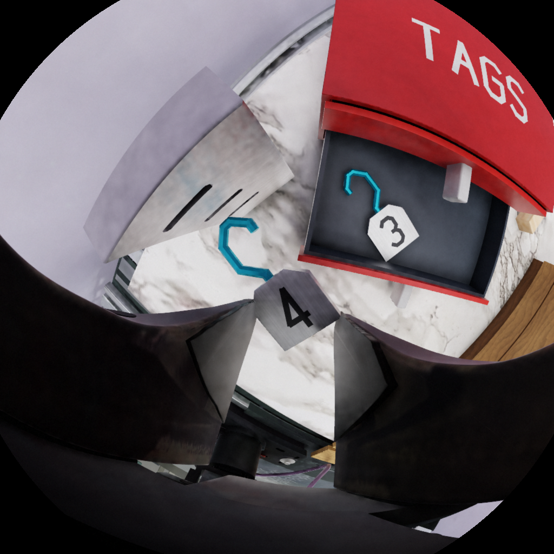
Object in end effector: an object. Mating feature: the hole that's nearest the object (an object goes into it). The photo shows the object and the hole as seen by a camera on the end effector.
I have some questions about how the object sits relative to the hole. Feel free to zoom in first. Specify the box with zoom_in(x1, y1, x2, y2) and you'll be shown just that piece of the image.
zoom_in(150, 160, 350, 360)
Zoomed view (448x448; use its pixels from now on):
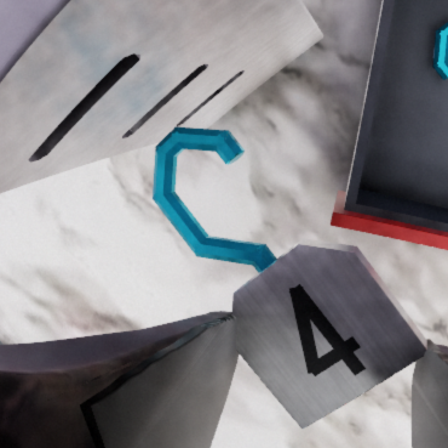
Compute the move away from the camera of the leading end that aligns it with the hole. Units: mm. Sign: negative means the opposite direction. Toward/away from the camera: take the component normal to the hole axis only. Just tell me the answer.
-6.8
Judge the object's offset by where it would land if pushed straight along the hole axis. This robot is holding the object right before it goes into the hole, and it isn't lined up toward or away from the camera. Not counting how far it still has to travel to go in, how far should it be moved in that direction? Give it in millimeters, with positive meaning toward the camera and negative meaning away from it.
+6.8 mm
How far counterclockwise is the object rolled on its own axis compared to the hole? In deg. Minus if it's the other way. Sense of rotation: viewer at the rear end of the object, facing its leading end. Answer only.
0
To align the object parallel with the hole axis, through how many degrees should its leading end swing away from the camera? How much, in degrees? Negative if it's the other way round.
-8
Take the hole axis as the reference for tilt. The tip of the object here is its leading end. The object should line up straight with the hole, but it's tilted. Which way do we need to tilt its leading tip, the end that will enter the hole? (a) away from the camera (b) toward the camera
b
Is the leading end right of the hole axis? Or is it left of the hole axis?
left
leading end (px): (167, 136)
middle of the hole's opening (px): (163, 101)
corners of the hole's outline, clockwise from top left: (119, 139), (202, 63), (210, 64), (130, 136)
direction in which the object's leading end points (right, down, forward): [-0.62, -0.79, -0.05]
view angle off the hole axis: 77°
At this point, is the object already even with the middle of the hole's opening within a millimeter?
no
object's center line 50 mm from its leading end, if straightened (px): (306, 315)
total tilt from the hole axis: 8°
